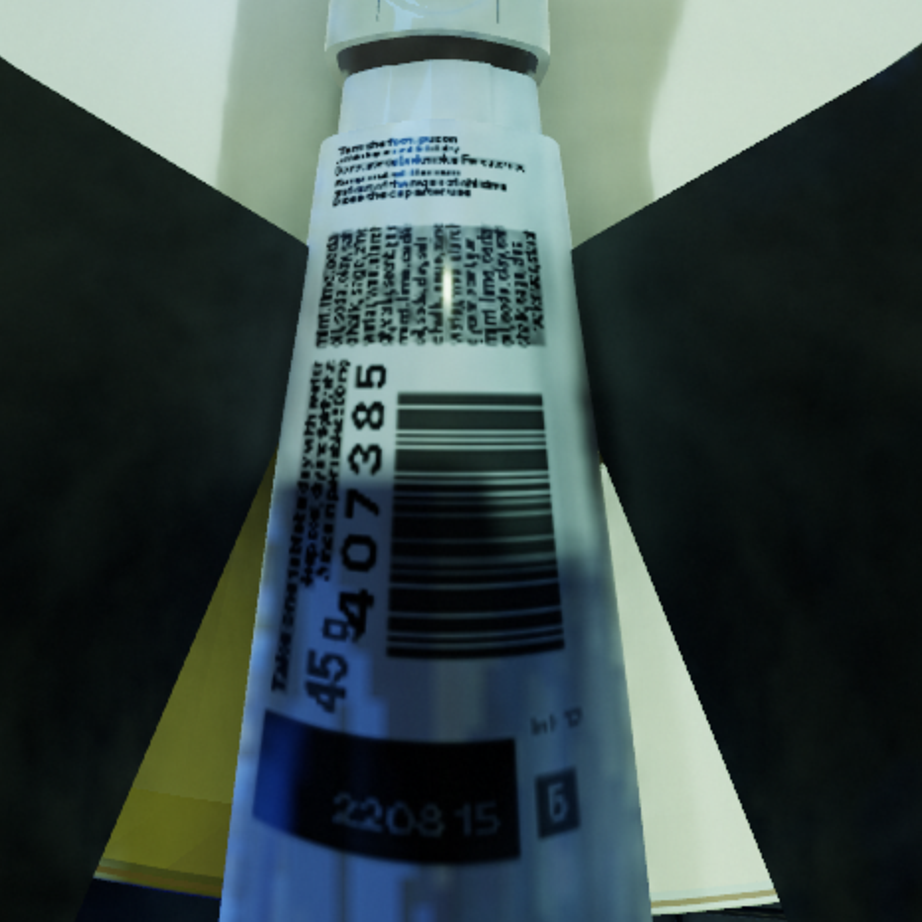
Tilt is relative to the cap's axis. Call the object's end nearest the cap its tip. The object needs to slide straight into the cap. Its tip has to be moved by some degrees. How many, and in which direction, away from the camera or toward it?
11 degrees, toward the camera.
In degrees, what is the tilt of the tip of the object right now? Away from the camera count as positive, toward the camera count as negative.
+11°
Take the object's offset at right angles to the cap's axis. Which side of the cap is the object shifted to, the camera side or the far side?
The far side, 3.5 mm.
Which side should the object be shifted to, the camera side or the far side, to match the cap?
The camera side, 3.5 mm.
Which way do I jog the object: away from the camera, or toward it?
toward
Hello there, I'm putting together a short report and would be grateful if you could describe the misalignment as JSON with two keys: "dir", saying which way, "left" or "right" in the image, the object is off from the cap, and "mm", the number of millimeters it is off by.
{"dir": "right", "mm": 0.6}
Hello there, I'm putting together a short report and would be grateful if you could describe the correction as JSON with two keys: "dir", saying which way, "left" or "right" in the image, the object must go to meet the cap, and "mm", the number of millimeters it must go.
{"dir": "left", "mm": 0.6}
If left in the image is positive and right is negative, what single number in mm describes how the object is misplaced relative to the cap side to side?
-0.6 mm
